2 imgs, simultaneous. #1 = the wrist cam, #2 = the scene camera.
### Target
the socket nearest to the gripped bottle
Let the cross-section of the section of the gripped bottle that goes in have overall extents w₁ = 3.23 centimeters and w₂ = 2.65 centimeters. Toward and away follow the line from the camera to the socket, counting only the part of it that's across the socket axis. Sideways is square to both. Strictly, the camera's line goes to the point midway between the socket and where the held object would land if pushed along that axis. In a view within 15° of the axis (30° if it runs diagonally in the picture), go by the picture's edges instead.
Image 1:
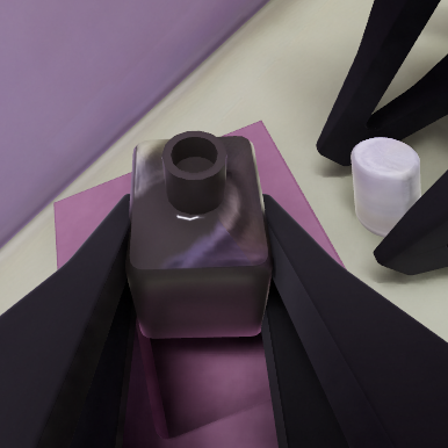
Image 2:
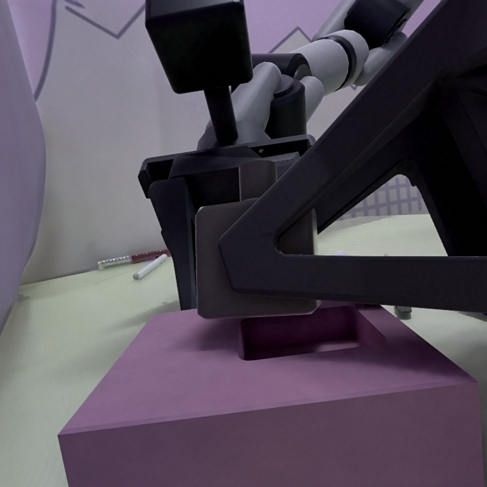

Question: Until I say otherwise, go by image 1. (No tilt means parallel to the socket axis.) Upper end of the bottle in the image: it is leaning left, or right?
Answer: right
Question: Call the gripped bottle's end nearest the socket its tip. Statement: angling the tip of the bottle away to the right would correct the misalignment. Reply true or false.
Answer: true
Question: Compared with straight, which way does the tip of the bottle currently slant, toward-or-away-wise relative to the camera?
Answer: Away from the camera
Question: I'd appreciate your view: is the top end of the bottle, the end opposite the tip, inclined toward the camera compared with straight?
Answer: Yes
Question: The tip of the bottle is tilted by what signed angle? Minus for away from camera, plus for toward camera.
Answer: -7°
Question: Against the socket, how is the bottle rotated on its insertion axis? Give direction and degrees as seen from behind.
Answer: Clockwise 13°
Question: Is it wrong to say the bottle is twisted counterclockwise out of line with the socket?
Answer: Yes
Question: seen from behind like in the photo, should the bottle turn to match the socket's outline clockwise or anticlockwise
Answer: anticlockwise
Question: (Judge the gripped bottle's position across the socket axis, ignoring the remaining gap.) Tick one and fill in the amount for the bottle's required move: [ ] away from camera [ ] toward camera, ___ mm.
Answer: Toward camera, 9.4 mm
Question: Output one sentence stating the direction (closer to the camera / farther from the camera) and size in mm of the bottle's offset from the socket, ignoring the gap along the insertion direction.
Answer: The bottle is 9.4 mm farther from the camera.
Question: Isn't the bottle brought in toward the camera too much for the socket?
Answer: No
